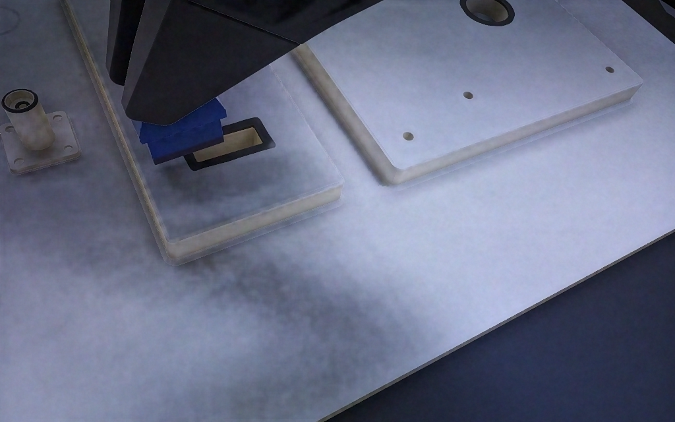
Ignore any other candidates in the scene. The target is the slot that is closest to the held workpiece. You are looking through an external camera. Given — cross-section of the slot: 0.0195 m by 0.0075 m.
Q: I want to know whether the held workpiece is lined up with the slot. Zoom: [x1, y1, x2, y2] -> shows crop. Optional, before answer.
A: [40, 30, 340, 330]
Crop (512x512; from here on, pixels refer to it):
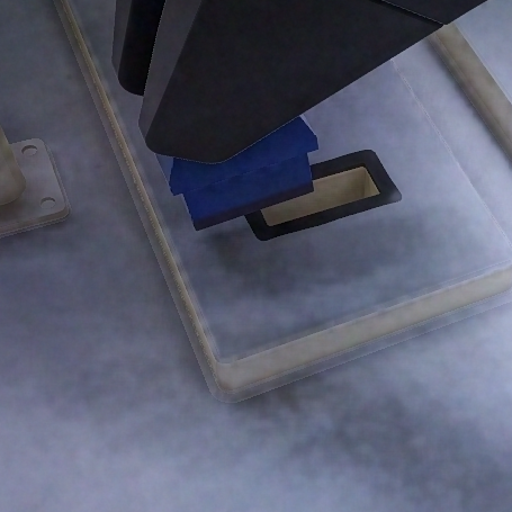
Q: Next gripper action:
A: Swing the held workpiece's top 5° right and 3° toward the camera, pivoting on its leading end. Shift the held workpiece 10.5 mm right and 4.7 mm away from the camera. Then slide it straight in.
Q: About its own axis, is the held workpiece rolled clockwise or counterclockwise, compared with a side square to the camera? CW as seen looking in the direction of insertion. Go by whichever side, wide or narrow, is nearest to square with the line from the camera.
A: Counterclockwise
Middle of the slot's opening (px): [318, 193]
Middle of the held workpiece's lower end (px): [249, 196]
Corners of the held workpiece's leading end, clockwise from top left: [182, 201], [298, 163], [314, 191], [196, 231]
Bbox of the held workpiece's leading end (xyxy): [182, 163, 314, 231]
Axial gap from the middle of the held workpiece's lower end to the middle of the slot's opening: 5.7 mm
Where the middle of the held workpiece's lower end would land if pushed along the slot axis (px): [252, 220]
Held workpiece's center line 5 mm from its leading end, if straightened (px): [246, 174]
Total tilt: 6°
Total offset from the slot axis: 11.6 mm
